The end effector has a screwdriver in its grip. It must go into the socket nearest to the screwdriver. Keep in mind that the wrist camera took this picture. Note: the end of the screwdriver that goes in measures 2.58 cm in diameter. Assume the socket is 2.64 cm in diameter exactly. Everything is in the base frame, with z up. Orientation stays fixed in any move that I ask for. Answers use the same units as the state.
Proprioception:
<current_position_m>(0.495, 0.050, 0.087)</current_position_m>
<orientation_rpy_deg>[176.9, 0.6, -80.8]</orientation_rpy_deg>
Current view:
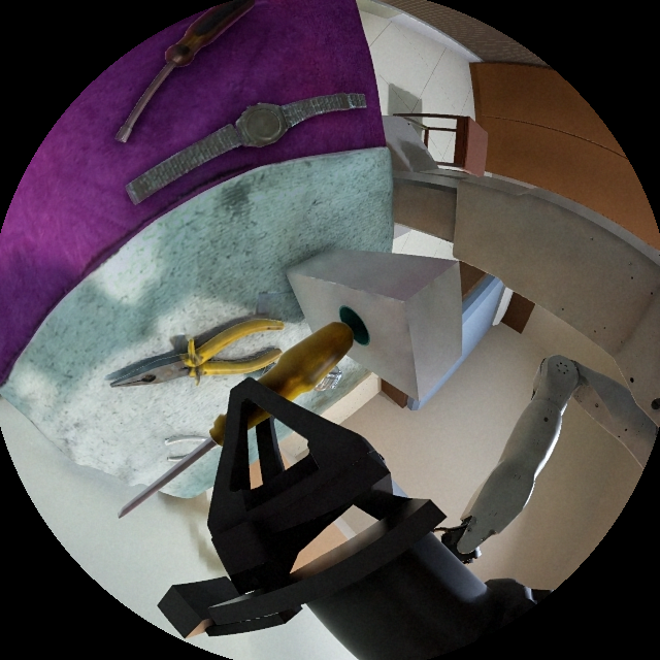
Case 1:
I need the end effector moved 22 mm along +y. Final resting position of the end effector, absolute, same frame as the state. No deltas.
(0.495, 0.072, 0.087)
